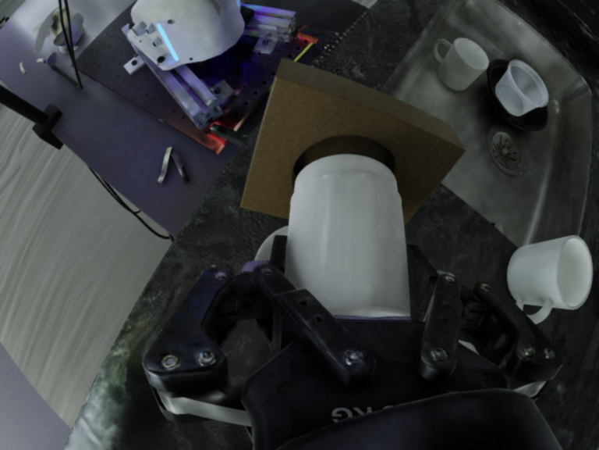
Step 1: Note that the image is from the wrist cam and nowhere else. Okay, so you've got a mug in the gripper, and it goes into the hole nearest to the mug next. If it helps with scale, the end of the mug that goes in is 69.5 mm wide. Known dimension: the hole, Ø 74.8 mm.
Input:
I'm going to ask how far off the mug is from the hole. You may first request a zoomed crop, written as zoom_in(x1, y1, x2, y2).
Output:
zoom_in(190, 40, 520, 370)
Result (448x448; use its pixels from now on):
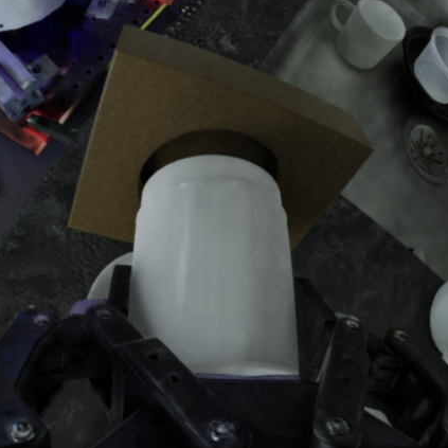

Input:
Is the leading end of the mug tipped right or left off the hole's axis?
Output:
Right

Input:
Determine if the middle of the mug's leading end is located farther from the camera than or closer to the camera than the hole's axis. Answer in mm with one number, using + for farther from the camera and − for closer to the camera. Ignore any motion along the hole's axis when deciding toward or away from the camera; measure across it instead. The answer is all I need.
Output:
-4.1

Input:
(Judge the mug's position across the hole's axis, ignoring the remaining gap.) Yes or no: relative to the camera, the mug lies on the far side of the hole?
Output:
No

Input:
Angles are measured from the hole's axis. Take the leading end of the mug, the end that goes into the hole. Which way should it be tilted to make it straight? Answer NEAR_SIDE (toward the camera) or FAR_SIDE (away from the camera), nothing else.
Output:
FAR_SIDE

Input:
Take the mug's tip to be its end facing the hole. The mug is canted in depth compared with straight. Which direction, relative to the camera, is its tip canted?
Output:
Toward the camera

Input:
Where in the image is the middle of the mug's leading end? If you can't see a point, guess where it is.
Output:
(211, 199)

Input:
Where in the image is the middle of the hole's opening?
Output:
(211, 191)

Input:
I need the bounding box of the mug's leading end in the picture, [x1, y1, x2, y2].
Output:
[142, 153, 279, 234]

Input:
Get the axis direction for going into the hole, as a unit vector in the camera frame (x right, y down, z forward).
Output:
[0.05, -0.76, 0.65]

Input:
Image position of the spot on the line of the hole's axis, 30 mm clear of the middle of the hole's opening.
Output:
(215, 235)

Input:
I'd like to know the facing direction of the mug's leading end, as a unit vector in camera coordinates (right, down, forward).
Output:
[0.07, -0.88, 0.47]

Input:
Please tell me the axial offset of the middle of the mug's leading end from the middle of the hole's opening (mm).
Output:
10.2 mm

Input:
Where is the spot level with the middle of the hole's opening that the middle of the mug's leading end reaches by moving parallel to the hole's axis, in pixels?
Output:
(209, 185)

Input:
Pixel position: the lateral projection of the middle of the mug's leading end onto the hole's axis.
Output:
(212, 205)

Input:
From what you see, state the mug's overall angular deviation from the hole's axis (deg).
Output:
13°
